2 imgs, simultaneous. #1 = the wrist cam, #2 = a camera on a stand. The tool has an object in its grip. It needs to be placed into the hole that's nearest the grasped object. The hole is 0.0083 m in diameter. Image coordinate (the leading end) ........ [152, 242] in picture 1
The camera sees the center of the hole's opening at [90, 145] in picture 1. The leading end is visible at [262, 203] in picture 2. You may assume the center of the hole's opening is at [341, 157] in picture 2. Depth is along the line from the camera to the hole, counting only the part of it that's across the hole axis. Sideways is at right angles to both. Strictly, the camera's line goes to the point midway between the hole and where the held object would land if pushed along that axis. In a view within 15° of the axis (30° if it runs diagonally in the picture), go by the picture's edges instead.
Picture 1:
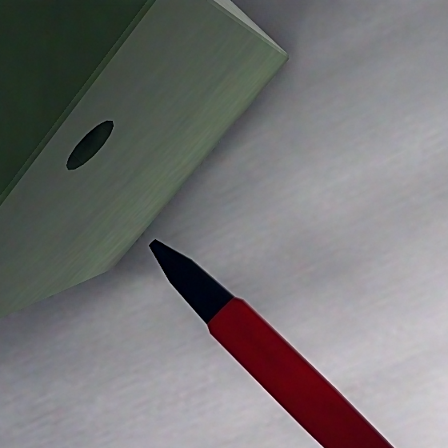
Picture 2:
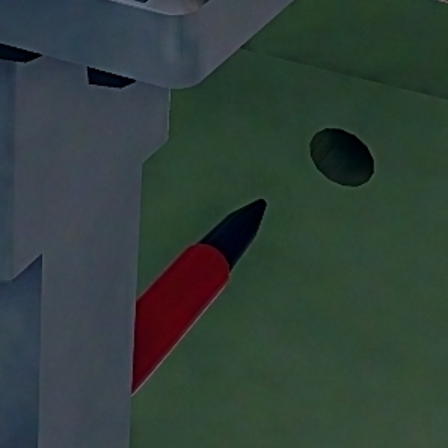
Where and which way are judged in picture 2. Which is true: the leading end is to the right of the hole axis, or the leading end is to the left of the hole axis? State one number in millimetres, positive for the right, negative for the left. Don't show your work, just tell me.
-3.9
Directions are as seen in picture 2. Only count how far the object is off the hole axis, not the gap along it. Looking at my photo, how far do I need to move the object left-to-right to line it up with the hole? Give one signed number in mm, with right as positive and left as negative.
+3.9 mm
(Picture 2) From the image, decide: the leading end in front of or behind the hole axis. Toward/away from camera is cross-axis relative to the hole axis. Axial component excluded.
In front
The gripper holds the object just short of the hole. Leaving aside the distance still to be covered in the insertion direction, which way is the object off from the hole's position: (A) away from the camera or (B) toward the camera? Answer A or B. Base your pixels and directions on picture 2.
B
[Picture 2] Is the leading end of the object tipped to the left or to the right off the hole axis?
Right
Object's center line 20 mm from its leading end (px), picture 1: [266, 356]
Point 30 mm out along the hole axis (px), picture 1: [264, 307]
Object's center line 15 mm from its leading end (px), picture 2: [194, 278]
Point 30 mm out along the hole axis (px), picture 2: [221, 312]
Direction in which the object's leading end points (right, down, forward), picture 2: [0.35, -0.51, 0.79]
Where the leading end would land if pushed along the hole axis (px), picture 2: [318, 133]
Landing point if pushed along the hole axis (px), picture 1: [67, 163]
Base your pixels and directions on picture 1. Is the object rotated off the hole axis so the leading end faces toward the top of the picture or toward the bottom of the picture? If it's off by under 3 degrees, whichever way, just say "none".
none
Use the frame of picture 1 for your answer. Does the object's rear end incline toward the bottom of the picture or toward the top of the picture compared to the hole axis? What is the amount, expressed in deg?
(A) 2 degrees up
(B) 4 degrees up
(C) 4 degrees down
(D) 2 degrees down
D
